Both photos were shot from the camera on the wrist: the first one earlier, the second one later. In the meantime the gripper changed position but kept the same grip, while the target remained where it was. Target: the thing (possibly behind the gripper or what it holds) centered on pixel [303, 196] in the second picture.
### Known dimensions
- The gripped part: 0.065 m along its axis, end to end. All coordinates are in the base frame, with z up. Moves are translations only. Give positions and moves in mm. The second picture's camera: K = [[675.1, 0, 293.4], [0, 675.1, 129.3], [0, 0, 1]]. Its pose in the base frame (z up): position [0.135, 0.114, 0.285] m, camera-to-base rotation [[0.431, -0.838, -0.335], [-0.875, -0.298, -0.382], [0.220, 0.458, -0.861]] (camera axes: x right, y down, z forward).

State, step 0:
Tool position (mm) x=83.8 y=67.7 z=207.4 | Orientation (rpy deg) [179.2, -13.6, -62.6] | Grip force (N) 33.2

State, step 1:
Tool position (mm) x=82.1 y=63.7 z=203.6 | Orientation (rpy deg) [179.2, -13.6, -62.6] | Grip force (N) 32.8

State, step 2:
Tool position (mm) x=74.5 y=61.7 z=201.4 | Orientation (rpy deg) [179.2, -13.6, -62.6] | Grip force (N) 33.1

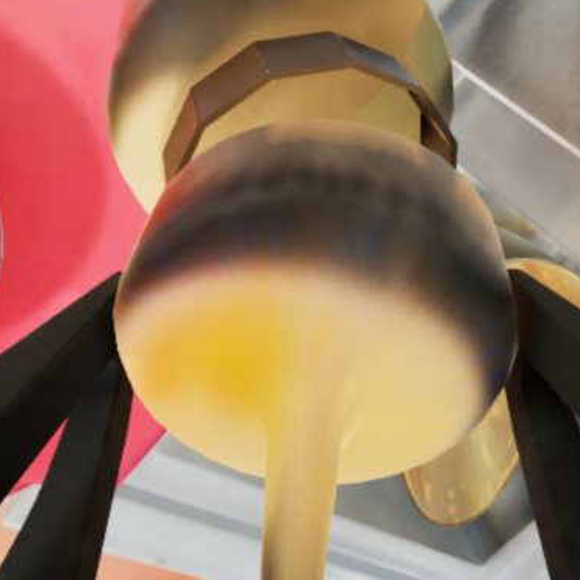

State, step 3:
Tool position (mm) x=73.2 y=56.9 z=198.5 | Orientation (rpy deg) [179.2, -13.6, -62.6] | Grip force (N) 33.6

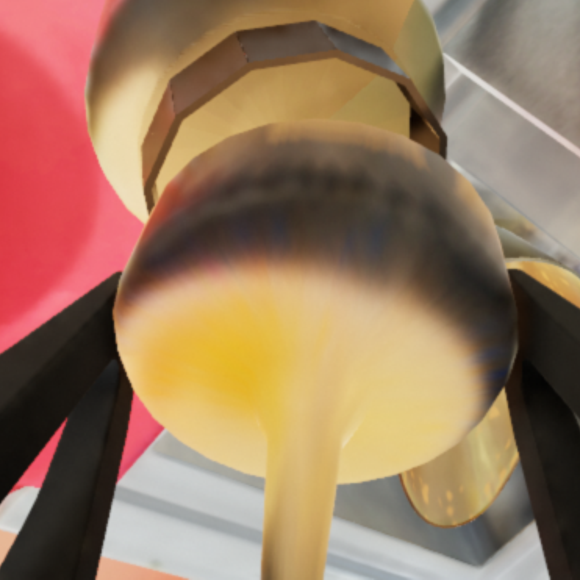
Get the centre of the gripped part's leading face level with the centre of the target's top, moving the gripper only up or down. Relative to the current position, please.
x=0.0 y=0.0 z=-10.1

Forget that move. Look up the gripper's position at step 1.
x=82.1 y=63.7 z=203.6

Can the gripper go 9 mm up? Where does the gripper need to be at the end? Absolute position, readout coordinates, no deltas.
x=73.2 y=56.9 z=207.5
